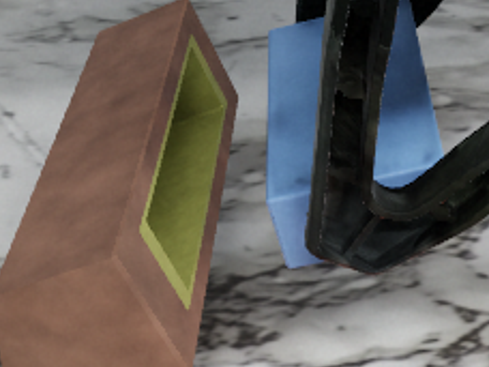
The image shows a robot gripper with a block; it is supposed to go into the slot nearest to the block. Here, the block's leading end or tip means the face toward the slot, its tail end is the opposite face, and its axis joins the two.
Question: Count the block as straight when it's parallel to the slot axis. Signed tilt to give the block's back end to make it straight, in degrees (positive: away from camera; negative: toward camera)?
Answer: -7°
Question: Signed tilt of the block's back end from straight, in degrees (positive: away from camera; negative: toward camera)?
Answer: +7°
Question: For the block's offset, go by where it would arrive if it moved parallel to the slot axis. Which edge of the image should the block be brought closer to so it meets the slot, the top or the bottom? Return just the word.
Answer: top
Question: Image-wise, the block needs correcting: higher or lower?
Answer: Higher
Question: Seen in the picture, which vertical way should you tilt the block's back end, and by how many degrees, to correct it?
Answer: Up, 6°
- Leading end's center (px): (276, 138)
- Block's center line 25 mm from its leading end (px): (412, 107)
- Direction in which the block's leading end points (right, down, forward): [-0.96, 0.20, 0.19]
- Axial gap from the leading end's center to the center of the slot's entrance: 16.8 mm
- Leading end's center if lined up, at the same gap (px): (272, 128)
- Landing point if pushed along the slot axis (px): (194, 166)
